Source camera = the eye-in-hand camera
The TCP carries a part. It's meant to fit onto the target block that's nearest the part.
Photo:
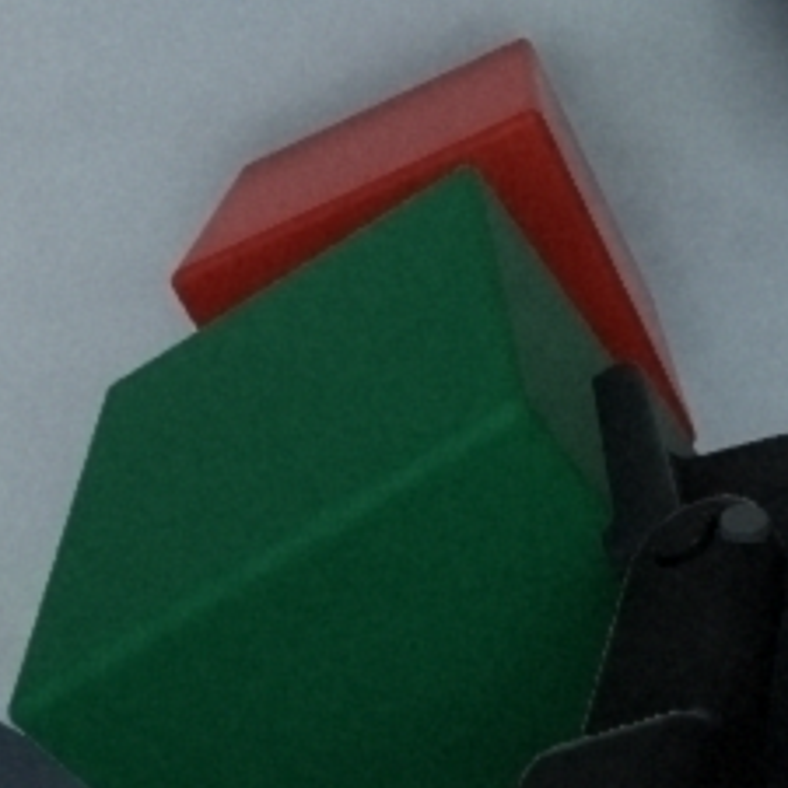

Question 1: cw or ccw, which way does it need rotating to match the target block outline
cw
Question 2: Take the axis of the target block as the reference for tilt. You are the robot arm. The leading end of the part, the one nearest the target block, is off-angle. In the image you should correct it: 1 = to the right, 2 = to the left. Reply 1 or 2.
1
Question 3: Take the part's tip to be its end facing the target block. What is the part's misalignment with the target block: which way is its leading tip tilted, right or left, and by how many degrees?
Left, 6 degrees
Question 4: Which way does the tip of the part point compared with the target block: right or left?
Left
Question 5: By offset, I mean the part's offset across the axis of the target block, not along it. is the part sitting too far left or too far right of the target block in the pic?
too far left
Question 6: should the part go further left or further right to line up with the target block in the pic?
further right
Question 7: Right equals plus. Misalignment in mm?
-4 mm
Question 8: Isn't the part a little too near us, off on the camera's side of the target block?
No
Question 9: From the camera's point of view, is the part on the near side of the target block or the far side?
The far side.
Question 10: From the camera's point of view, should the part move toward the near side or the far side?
Toward the near side.
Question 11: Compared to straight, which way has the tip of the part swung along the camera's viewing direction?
Toward the camera
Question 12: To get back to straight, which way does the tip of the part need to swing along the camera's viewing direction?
Away from the camera
